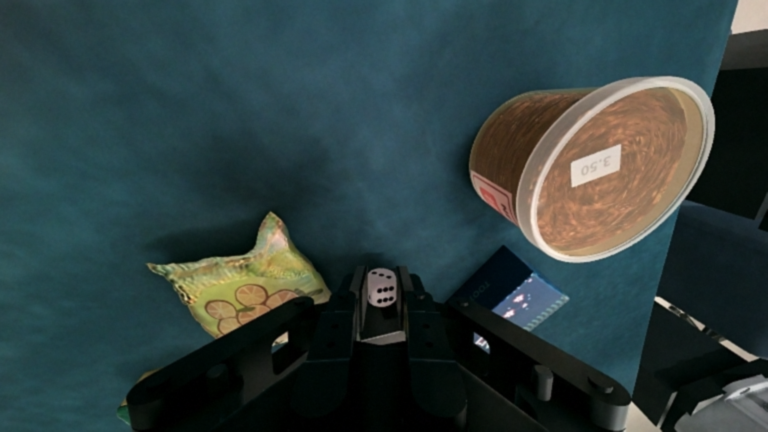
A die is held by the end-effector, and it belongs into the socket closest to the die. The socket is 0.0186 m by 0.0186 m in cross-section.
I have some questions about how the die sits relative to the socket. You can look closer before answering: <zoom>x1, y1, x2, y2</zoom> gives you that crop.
<zoom>350, 250, 450, 350</zoom>
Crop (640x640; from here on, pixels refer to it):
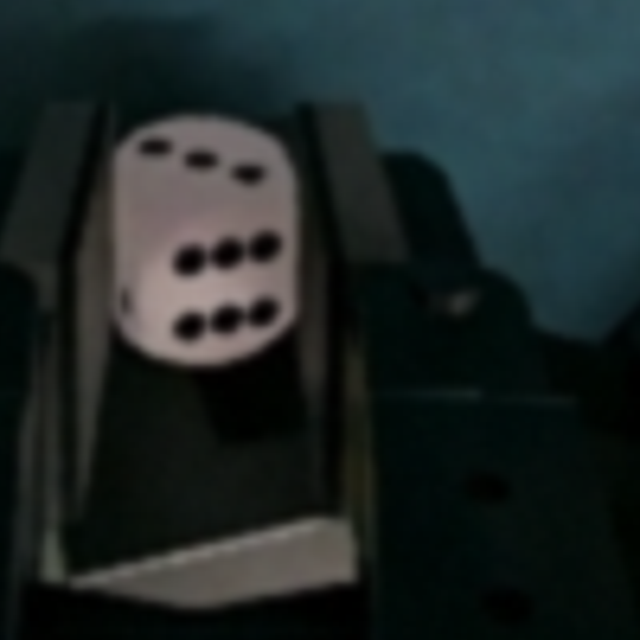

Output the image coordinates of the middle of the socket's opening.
(281, 357)

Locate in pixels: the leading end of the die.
(199, 310)

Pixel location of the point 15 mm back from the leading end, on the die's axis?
(201, 184)

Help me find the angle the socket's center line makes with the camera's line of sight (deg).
43°

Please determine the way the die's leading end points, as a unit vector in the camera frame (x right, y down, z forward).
[-0.01, 0.95, 0.30]

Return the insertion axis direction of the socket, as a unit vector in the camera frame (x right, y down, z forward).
[-0.01, 0.90, 0.44]

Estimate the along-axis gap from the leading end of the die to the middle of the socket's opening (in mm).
3 mm

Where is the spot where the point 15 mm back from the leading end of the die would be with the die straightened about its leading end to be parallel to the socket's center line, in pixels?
(199, 198)

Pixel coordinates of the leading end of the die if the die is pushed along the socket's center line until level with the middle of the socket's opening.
(199, 330)

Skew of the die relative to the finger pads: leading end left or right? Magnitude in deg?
0°

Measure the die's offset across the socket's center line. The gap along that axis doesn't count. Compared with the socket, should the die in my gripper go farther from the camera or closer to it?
It should go closer to the camera.

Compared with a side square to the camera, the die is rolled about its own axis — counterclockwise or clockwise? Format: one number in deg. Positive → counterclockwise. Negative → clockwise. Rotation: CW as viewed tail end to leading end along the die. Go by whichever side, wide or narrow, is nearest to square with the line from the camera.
17

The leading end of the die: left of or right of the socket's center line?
Left

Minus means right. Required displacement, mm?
-9 mm

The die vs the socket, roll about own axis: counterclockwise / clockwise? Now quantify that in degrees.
Counterclockwise, 2°

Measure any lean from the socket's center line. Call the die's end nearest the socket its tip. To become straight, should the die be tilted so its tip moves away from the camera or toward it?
It should be tilted so its tip moves away from the camera.

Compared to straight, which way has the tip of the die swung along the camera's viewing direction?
Toward the camera

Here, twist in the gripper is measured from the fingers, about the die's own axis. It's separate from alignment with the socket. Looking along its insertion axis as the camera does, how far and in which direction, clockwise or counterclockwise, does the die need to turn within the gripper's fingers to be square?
It needs to turn 18° clockwise in the fingers.

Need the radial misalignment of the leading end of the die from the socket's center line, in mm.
9 mm
